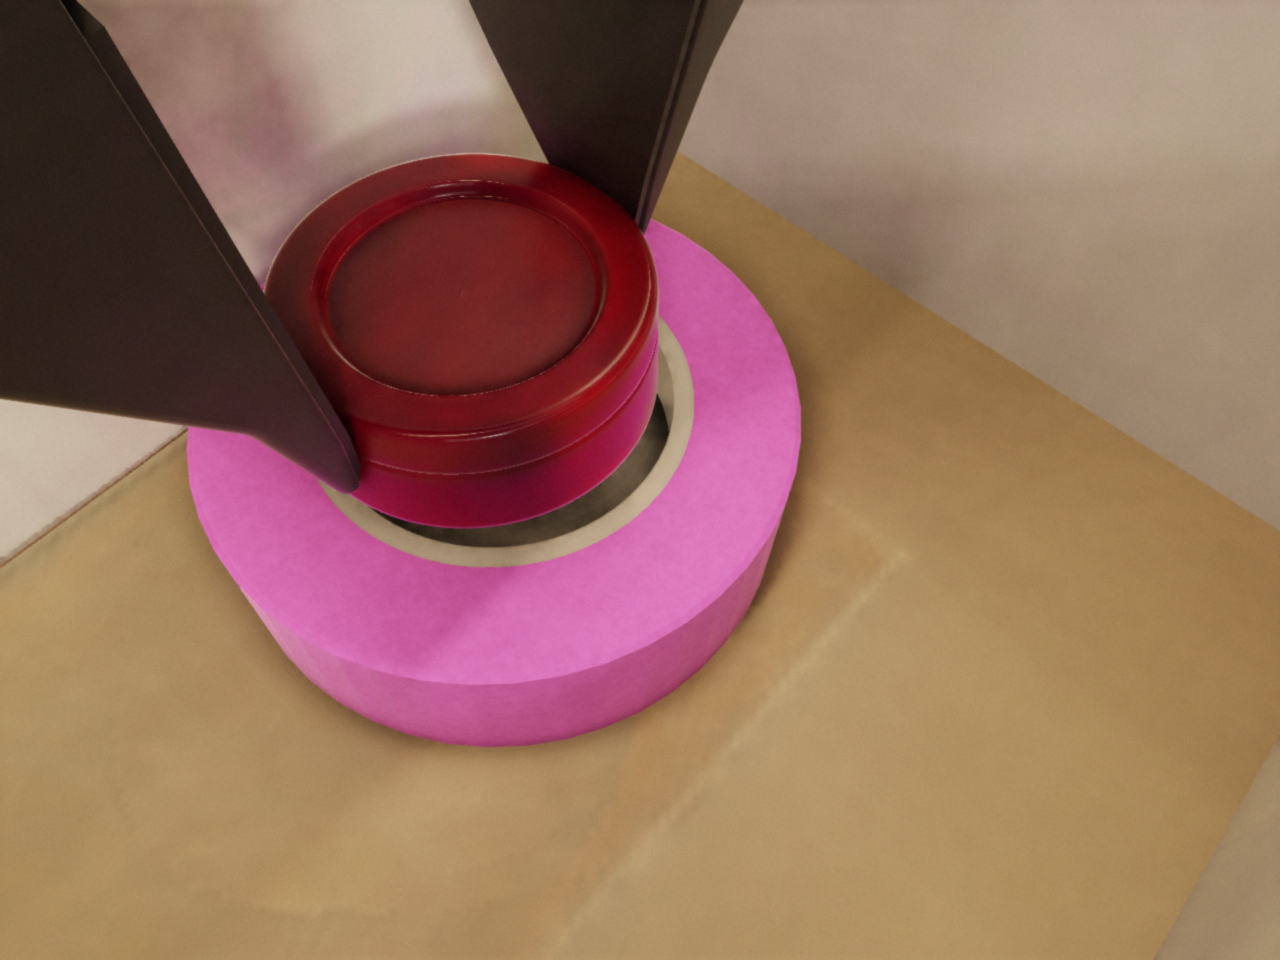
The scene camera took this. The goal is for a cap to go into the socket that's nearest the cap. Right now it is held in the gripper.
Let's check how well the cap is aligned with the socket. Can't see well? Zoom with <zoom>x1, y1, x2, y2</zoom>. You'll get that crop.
<zoom>50, 160, 820, 930</zoom>
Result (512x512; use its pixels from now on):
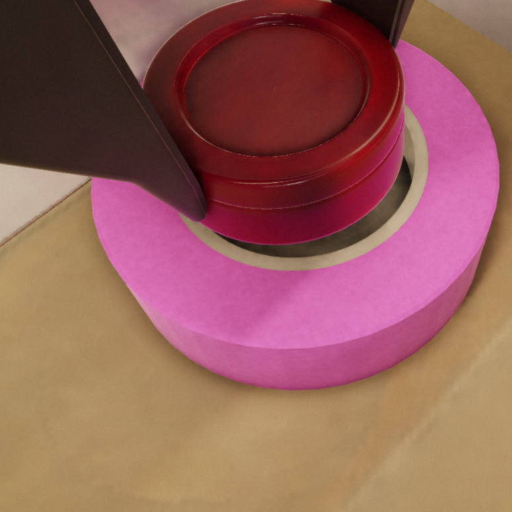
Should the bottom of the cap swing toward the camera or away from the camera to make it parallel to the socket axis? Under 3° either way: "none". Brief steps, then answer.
If it were straight, the cap would be seen about 39° from end-on
It's seen about 40° from end-on
Its back end leans 40 - 39 = 1° away from the camera, so its bottom points toward the camera
Answer: none
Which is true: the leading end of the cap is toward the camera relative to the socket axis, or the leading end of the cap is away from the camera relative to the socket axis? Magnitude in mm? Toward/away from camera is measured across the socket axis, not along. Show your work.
Bottom at (285, 143), socket at (299, 155)
Gap along the axis ≈ 7.0 mm
Pushed straight in, it lands at (289, 165)
Its miss has a component of 8.1 px toward the camera
Scale that way ≈ 4.04 px/mm
Offset = 8.1 / 4.04 = 2.0 mm
Answer: toward, 2.0 mm
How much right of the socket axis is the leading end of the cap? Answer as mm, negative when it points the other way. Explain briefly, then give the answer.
Bottom at (285, 143), socket at (299, 155)
Gap along the axis ≈ 7.0 mm
Pushed straight in, it lands at (289, 165)
Its miss has a component of 11.8 px left
Scale that way ≈ 5.09 px/mm
Offset = 11.8 / 5.09 = 2.3 mm
Answer: -2.3
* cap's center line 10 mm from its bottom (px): (278, 107)
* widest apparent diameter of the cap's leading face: 240 px
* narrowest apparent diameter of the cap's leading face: 185 px
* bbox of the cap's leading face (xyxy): [164, 58, 404, 245]
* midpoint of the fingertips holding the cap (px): (274, 111)
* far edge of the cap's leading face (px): (274, 59)
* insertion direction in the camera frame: [-0.04, 0.53, 0.84]
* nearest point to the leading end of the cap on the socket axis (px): (296, 133)
